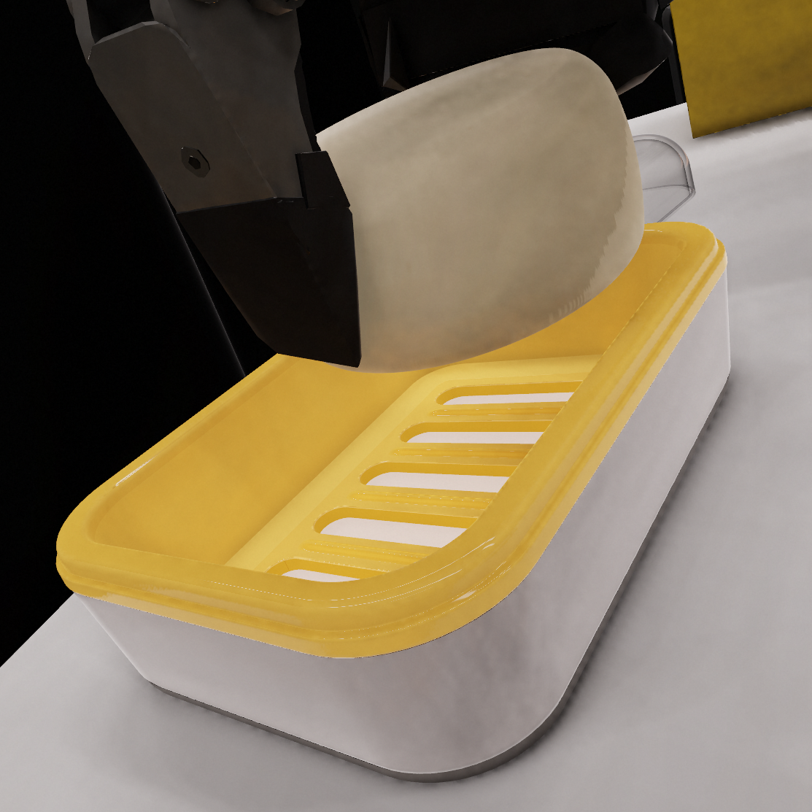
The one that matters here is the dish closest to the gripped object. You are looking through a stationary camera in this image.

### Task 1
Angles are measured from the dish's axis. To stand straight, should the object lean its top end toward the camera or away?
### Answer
away
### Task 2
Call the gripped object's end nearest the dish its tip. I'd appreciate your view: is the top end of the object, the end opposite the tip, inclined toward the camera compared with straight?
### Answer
Yes
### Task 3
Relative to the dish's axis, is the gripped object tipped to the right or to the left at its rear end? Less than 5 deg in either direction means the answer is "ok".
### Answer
ok
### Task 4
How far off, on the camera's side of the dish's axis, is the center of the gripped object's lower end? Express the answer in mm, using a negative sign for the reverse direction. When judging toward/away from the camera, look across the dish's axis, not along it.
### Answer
-4.9
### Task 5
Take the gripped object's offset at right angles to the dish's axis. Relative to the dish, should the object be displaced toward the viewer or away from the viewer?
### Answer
Toward the viewer
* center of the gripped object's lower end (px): (466, 285)
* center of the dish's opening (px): (400, 364)
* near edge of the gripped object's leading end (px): (500, 354)
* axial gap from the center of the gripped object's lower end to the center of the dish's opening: 9.0 mm
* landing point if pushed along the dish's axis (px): (479, 328)
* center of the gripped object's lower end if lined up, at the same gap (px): (385, 322)
